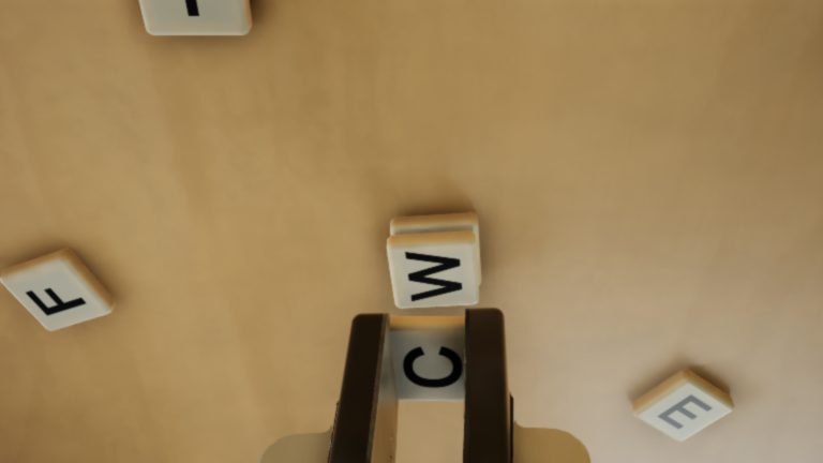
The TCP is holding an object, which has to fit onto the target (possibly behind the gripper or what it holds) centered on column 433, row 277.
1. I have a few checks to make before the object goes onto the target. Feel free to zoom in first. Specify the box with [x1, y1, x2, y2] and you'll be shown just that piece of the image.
[270, 193, 540, 463]
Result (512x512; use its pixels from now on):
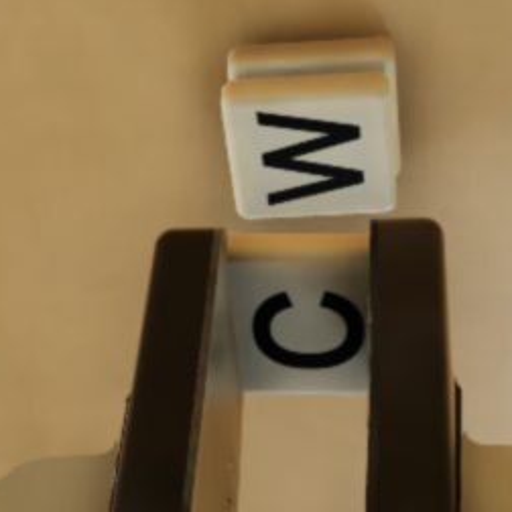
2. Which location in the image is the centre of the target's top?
(310,159)
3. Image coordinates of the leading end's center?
(309,303)
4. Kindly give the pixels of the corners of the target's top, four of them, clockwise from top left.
(218,100), (390,90), (397,215), (236,223)
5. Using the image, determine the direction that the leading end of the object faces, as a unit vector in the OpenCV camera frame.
[0.07, -0.47, 0.88]
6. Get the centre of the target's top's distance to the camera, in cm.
17.1 cm
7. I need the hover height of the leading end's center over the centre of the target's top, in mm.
18
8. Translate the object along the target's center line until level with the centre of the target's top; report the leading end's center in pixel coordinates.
(310,189)
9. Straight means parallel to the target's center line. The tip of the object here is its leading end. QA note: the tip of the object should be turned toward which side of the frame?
Left
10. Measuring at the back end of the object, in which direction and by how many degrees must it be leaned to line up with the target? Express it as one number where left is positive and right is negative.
-2°
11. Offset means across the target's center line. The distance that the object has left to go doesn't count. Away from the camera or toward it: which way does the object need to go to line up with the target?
toward
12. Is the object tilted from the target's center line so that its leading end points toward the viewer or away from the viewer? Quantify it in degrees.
11° away
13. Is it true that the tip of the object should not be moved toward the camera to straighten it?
No
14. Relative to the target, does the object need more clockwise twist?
No.
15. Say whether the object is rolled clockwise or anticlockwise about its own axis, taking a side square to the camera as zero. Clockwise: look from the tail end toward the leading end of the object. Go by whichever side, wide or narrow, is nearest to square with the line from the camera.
anticlockwise
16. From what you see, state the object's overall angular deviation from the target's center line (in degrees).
11
